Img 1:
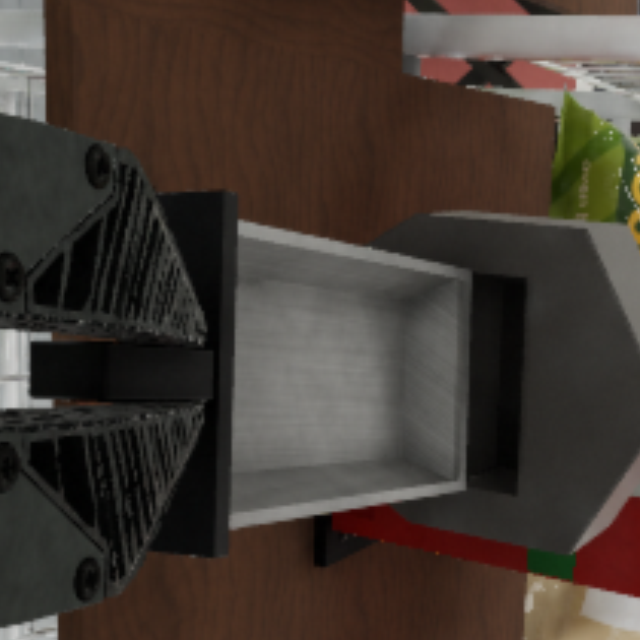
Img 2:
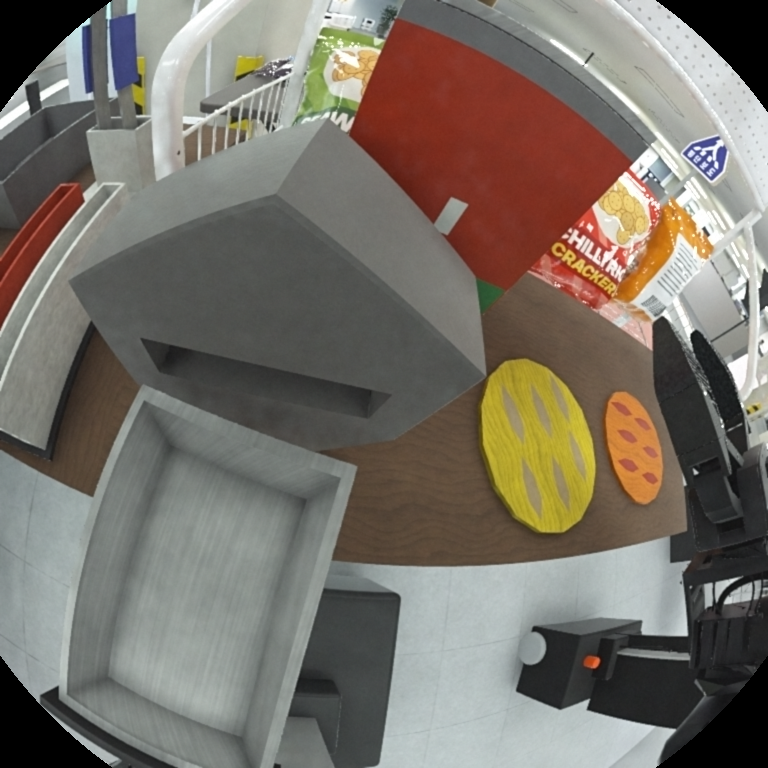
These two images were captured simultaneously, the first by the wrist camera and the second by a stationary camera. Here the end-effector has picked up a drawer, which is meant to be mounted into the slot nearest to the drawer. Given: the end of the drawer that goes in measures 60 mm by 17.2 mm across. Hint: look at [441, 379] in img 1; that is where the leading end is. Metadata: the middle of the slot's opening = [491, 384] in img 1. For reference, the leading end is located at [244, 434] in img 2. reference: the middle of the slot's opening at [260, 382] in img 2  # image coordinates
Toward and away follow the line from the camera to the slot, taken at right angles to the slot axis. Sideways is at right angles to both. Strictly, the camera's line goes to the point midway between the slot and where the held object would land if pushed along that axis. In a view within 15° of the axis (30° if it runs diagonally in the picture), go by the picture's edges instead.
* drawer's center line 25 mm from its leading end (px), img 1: [391, 378]
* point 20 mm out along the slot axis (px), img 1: [455, 397]
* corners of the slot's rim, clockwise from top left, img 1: [464, 271], [526, 278], [517, 496], [457, 484]
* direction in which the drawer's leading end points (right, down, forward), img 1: [0.38, 0.00, 0.92]
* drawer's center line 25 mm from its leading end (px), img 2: [211, 523]
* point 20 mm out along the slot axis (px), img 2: [243, 461]
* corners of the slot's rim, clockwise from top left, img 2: [139, 337], [392, 394], [368, 418], [159, 372]
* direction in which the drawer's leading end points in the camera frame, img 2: [0.24, -0.85, 0.48]
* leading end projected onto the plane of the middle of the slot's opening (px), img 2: [253, 394]
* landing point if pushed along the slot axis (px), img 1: [462, 373]
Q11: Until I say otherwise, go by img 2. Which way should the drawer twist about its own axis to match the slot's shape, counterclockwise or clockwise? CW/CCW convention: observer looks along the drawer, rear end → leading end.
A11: clockwise
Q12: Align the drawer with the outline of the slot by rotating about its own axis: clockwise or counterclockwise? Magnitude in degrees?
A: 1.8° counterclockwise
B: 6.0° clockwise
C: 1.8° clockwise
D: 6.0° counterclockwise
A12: B
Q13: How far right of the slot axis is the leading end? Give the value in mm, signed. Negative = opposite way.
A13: -1
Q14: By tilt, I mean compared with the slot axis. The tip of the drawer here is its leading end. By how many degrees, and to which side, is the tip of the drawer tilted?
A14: 10.0° to the right
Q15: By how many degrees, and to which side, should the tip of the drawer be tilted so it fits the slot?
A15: 10.0° to the left
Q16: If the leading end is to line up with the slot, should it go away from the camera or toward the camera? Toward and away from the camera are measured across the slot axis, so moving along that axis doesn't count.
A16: toward
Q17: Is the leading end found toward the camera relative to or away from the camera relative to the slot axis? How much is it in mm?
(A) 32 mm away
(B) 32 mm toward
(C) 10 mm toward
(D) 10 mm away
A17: D
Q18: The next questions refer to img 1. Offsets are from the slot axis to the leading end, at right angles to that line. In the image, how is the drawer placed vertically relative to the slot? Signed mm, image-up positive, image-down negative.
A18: +6 mm
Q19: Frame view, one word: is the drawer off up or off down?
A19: up
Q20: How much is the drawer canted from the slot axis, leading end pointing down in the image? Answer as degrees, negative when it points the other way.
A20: 9.4
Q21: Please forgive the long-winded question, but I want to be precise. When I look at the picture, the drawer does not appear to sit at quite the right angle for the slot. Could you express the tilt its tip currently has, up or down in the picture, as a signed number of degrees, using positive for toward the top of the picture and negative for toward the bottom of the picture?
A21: -9.4°
